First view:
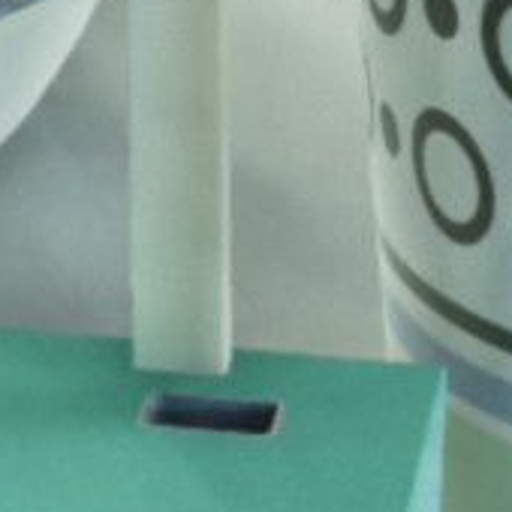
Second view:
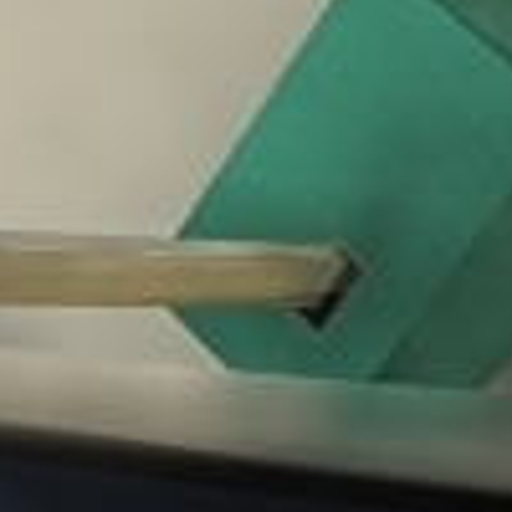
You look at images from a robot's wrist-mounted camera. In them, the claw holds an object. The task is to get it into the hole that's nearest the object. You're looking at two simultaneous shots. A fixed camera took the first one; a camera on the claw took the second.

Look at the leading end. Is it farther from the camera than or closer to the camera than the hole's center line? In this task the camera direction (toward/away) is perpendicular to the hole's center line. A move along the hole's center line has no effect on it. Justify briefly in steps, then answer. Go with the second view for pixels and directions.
The second view: leading end at [323, 276], hole at [326, 287]
The first view: leading end at [181, 361], hole at [210, 413]
Let g be the gap along the axis, d the offset away from the second view's camera, and s the offset downward in the second view
s ≈ -1.3 mm
In the second view it looks 0.1 mm out along the axis: 0.49 g + 0.87 d + 0.01 s = 0.1
In the first view it looks 3.9 mm out along the axis: 0.88 g - 0.36 d + 0.3 s = 3.9
Solving: g = 4.0 mm, d = -2.1 mm
So: closer

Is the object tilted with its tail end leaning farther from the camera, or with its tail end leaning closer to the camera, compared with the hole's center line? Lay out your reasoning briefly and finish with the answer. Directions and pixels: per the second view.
If it were straight, the object would be seen about 30° from end-on
It's seen about 34° from end-on
Its tail end leans 34 - 30 = 4° farther from the camera, so its leading end points closer to the camera
So: farther

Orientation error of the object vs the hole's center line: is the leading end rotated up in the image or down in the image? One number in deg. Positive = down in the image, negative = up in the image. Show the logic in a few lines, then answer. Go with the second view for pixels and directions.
Leading end at [323, 276]
30 mm back along its center line: [158, 275]
If it were straight, that would be at [177, 297]
The difference has a component of 25.1 px up in the image
At about 9.82 px/mm, that's 25.1 / 9.82 = 2.6 mm
Its tail end leans asin(2.6 / 30) = 5° that way, so its leading end points down in the image
So: 5
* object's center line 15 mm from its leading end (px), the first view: [180, 195]
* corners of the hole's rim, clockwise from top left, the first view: [153, 391], [279, 403], [269, 435], [141, 423]
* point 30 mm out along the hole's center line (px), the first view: [220, 56]
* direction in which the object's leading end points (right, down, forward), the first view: [0.03, 0.79, 0.61]
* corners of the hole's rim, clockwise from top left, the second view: [333, 240], [365, 270], [318, 334], [288, 304]
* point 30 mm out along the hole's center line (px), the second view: [184, 309]
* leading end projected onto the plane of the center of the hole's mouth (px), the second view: [340, 274]
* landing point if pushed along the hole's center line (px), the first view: [180, 408]

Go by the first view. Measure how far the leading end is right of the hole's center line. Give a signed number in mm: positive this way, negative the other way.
-2.4

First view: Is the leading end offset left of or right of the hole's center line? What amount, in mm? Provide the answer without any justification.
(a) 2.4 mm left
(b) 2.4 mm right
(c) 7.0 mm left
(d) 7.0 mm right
a
